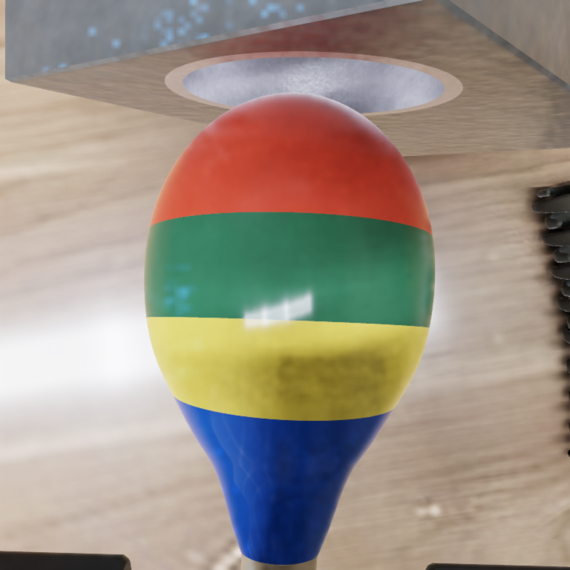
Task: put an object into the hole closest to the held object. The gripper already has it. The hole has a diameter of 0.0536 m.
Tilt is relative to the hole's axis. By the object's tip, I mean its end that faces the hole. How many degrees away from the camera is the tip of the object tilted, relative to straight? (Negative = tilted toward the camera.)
5°
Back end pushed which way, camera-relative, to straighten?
Away from the camera.
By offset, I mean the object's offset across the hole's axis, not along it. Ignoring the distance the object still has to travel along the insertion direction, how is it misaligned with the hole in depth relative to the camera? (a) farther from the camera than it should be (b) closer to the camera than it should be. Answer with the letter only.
b
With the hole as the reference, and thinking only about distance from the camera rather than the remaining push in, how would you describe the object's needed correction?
Further from the camera
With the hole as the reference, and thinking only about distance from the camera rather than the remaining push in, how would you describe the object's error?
Closer to the camera than the target
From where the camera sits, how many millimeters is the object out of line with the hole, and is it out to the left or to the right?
3.3 mm, to the left
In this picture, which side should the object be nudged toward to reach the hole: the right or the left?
It should be nudged toward the right.
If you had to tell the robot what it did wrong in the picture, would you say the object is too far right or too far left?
I'd say it's too far left.
